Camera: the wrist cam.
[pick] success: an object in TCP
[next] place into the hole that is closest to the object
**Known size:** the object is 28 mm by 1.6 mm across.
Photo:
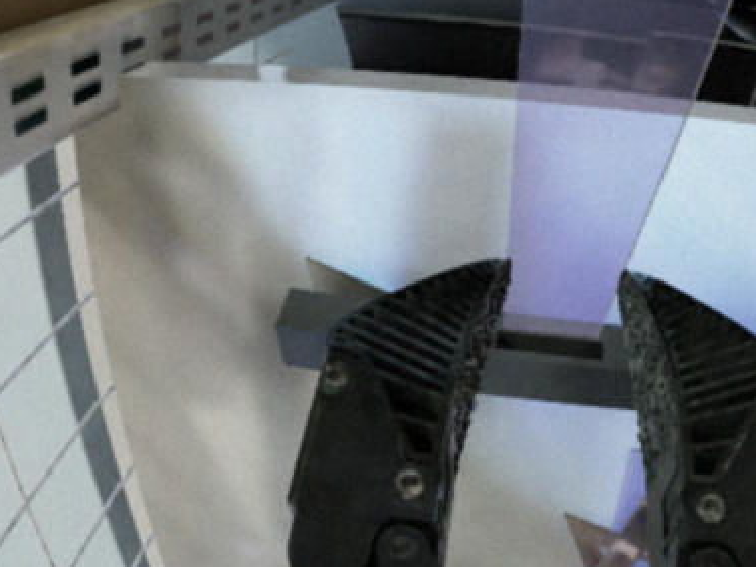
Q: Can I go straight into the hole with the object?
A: Not yet. Tilt the object's rear end 19° further from the camera, pivoting on its leading end. Then guide it straight in.
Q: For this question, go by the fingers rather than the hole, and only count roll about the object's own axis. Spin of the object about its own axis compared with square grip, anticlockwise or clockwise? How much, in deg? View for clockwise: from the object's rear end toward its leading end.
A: 0°
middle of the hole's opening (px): x=549, y=345
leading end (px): x=550, y=332
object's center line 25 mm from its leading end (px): x=557, y=302
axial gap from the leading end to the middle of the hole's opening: 8.1 mm
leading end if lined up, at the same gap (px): x=552, y=329
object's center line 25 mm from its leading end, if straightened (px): x=561, y=276
